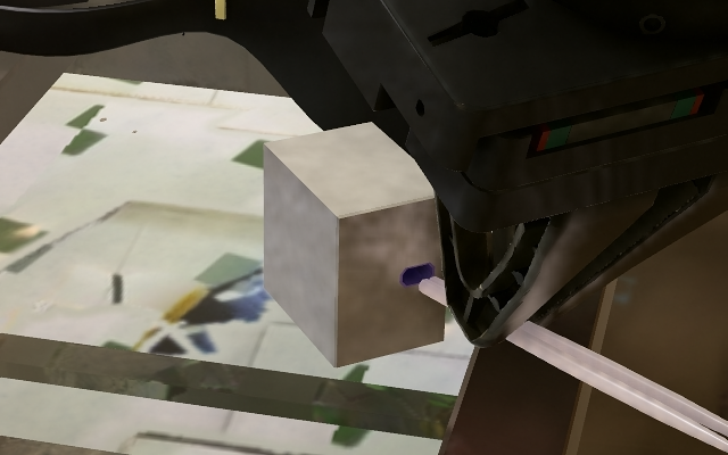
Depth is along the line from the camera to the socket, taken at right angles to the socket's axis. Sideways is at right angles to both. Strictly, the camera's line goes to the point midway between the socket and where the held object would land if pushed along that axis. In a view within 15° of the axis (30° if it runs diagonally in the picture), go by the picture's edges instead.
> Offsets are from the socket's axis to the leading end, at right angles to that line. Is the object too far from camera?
Yes
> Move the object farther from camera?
No
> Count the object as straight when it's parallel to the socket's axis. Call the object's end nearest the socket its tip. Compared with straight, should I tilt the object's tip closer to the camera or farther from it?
Closer to the camera.
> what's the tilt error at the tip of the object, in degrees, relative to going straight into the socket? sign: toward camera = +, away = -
-8.1°
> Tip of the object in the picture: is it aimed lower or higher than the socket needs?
lower
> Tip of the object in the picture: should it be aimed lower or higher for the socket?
higher
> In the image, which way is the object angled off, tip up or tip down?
Tip down
